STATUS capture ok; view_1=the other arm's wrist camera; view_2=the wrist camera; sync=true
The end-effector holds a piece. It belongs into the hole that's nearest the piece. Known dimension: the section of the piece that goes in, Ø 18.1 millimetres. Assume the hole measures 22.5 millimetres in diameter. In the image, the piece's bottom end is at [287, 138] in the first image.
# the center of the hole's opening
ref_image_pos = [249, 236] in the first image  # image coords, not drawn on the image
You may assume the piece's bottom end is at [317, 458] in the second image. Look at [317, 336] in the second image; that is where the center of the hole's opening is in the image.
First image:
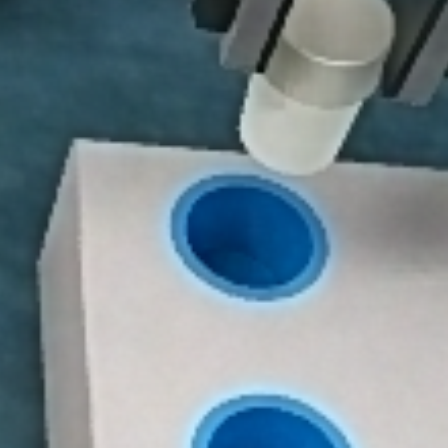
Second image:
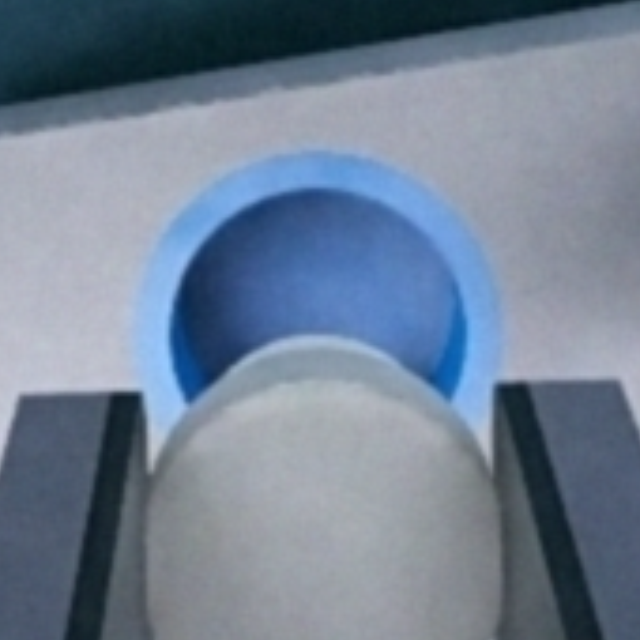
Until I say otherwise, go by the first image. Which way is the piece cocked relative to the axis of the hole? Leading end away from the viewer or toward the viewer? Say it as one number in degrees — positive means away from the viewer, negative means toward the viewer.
0

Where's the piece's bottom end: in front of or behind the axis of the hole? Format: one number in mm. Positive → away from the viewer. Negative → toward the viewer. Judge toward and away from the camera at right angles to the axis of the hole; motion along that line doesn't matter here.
-3
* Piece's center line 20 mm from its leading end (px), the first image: [317, 57]
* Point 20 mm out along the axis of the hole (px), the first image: [276, 161]
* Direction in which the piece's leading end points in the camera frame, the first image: [-0.22, 0.65, 0.73]
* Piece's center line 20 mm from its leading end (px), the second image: [321, 525]
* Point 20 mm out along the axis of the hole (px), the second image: [319, 382]
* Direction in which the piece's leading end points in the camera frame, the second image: [0.02, -0.06, 1.00]
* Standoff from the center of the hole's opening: 30 mm
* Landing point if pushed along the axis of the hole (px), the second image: [315, 379]
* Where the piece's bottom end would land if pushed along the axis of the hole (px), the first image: [246, 250]

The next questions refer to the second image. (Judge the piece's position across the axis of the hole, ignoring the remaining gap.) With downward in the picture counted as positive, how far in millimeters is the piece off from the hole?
+3 mm

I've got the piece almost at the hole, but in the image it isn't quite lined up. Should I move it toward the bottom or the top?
top
